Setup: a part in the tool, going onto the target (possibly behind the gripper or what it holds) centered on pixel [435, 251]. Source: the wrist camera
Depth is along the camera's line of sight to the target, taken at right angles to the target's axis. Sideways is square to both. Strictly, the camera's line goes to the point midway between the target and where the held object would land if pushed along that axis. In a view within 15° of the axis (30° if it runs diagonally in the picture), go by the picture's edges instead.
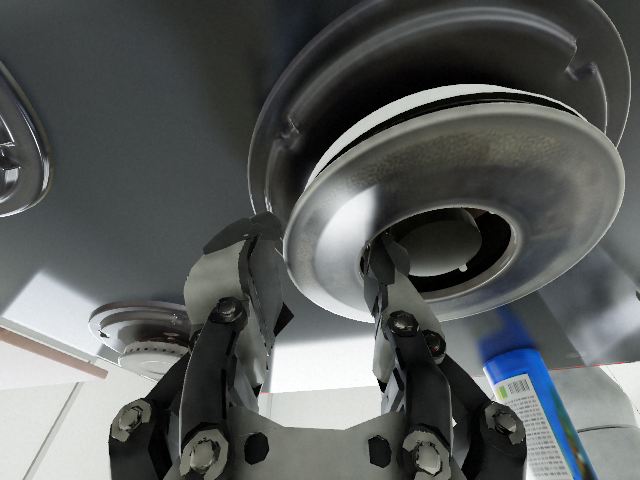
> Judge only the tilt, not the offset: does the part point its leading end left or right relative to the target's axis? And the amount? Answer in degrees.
Right, 1.2°
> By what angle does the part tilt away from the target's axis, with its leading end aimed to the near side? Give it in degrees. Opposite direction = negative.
0.9
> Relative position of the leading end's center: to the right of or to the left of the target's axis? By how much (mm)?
Left, 3 mm
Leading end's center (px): (430, 255)
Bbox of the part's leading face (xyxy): [282, 103, 621, 320]
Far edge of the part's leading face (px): (454, 315)
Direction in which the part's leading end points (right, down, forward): [0.00, -0.74, 0.67]
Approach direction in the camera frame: [-0.01, -0.73, 0.69]
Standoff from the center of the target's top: 2 mm
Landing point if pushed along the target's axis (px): (429, 251)
